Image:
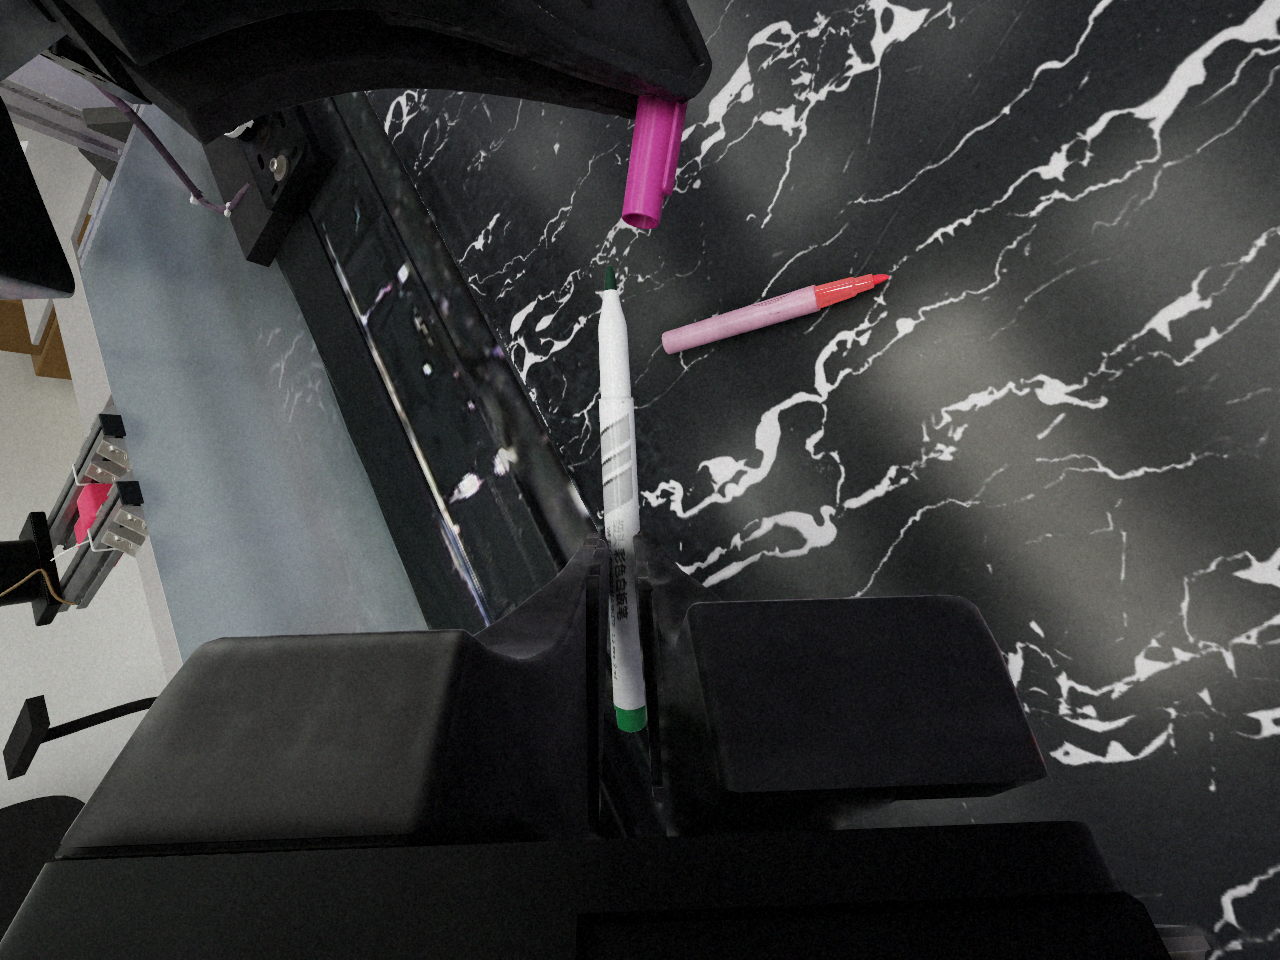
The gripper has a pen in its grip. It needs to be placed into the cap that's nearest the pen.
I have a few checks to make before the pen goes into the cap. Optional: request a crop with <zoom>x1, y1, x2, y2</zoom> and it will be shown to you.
<zoom>480, 110, 740, 370</zoom>
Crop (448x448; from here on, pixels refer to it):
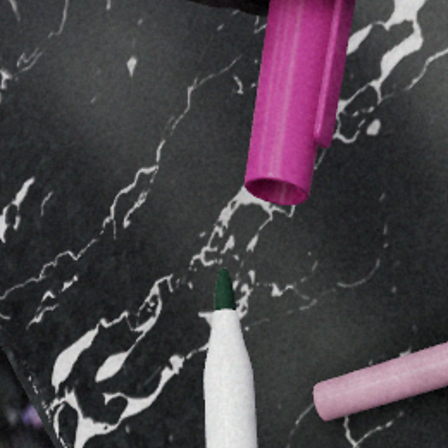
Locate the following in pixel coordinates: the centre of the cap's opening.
(276, 191)
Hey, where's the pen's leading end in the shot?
(223, 267)
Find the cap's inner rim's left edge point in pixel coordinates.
(248, 186)
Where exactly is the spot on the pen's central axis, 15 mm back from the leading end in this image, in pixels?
(228, 364)
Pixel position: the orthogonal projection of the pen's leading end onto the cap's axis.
(262, 284)
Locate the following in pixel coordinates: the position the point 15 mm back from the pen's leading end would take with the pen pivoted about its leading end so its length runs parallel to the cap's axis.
(209, 363)
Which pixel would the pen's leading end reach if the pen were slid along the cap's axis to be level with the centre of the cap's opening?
(237, 170)
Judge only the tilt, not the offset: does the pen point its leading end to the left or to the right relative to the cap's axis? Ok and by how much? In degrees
12° left
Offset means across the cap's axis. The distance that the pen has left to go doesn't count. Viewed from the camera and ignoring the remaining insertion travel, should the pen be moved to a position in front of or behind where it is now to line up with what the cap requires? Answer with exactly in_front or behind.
behind
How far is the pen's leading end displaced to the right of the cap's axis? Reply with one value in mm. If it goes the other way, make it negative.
-6.6
